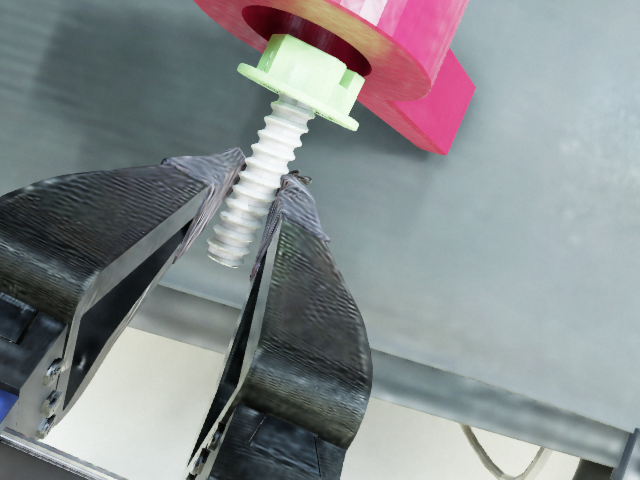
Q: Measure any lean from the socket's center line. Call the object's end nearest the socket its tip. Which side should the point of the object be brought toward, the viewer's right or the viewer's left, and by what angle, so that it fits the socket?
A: The viewer's left, 3°
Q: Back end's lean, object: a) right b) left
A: b
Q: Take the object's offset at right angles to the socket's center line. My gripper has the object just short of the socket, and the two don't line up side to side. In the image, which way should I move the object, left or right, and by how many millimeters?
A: Left, 4.1 mm
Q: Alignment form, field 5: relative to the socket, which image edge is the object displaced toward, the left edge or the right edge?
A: Right edge
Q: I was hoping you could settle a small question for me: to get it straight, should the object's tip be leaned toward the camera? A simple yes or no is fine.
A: No
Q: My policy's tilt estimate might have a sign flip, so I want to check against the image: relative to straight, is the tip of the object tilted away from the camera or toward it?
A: The tip is tilted toward the camera.
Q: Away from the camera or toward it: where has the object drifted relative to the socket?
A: Toward it
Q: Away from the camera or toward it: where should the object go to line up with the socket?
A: Away from it
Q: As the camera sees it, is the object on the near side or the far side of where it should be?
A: the near side
